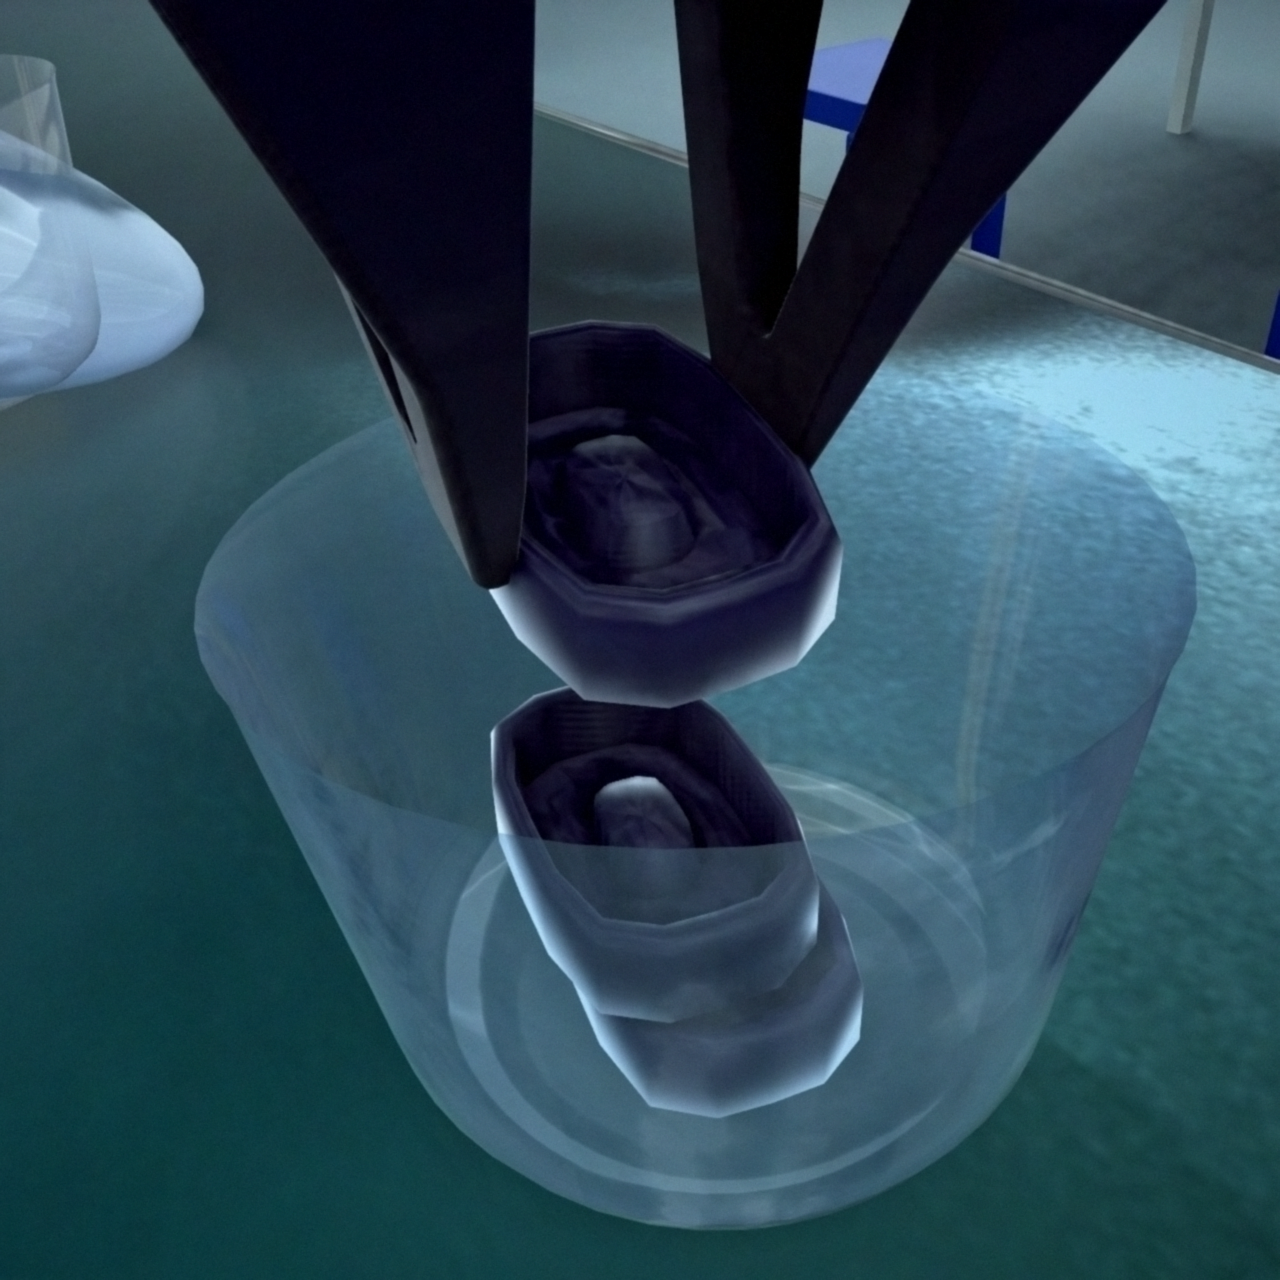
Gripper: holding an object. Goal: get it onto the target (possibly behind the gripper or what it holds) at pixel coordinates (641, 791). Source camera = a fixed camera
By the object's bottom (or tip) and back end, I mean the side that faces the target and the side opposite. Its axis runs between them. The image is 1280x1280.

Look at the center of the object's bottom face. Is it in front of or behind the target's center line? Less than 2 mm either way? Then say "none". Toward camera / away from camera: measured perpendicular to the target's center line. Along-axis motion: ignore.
none
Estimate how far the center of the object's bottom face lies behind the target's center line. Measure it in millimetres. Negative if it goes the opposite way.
0.3
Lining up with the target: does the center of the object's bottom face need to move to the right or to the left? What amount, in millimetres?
right, 0.5 mm
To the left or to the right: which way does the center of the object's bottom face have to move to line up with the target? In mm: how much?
right, 0.5 mm
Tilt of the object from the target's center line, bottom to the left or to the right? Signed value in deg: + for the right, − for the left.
-1
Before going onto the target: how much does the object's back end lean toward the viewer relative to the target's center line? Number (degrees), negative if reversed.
9
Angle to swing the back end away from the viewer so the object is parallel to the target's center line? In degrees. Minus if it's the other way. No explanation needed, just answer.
9
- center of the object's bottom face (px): [625, 547]
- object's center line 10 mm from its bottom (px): [624, 470]
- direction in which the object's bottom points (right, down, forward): [0.01, 0.72, 0.69]
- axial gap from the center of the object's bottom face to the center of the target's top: 33.6 mm
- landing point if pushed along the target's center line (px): [637, 789]
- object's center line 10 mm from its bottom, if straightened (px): [621, 462]
